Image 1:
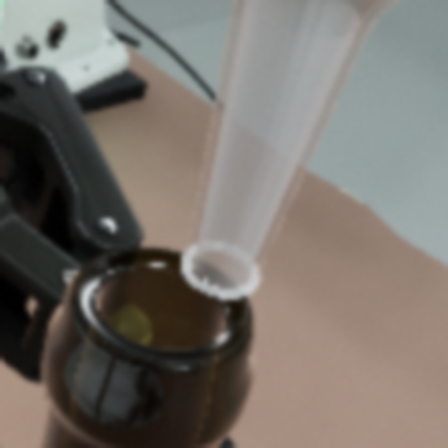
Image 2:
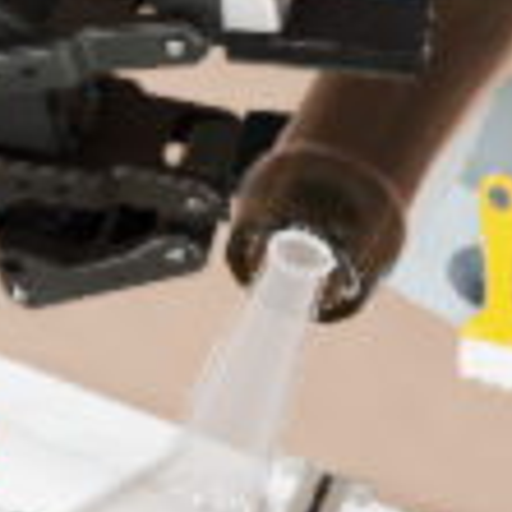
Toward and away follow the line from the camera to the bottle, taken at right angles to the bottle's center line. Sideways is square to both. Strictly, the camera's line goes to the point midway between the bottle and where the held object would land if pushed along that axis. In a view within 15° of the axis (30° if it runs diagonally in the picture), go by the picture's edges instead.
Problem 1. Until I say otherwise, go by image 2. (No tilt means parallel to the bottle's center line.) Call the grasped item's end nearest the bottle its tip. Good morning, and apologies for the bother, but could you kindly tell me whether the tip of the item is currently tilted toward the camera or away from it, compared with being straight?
Toward
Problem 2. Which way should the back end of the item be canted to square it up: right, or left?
It should be canted left.
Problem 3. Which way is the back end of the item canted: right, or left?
It's canted right.
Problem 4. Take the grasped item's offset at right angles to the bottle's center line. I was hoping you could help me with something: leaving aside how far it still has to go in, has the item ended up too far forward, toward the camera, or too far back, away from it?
forward
